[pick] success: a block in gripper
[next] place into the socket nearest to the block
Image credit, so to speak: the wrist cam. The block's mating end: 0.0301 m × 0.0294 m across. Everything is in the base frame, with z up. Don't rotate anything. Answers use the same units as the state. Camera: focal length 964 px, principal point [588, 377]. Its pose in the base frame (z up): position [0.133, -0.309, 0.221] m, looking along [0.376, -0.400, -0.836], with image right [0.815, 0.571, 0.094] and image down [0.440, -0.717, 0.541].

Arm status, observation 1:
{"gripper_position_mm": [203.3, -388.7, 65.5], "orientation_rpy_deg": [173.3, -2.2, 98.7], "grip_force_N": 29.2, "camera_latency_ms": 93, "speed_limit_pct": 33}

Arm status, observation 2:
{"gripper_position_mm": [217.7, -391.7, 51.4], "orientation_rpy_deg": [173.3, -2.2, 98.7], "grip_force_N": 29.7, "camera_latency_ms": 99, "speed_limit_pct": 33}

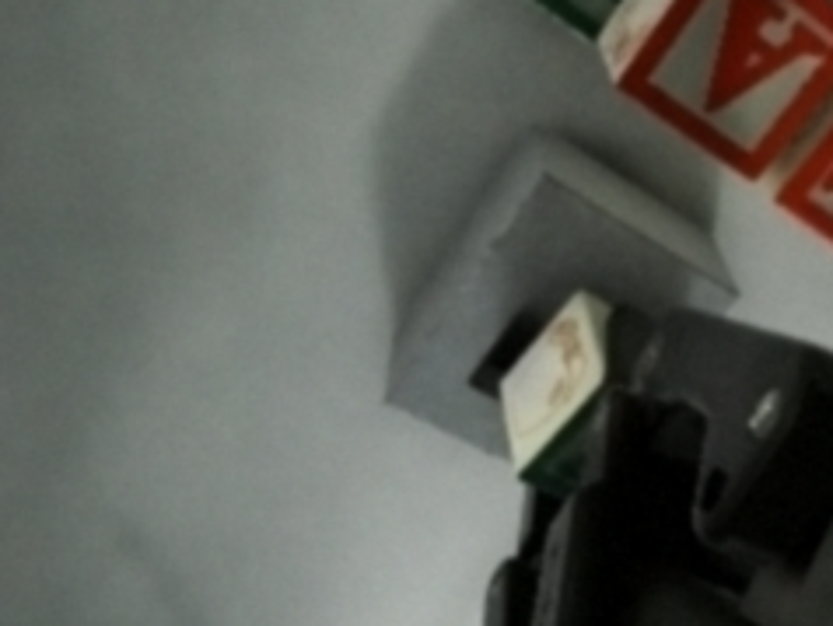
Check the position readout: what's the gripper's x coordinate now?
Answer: 217.7
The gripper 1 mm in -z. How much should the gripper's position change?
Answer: [0.0, 0.0, -1.0]
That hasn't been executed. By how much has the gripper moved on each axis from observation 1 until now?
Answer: [14.4, -3.0, -14.1]
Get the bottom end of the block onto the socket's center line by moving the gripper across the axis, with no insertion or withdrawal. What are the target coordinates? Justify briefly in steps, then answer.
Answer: Now at [217.7, -391.7, 51.4]
Move by [-4.0, -4.7, 0.0]
x: 217.7 - 4.0 = 213.7
y: -391.7 - 4.7 = -396.4
z: 51.4 + 0.0 = 51.4
Answer: [213.7, -396.4, 51.4]
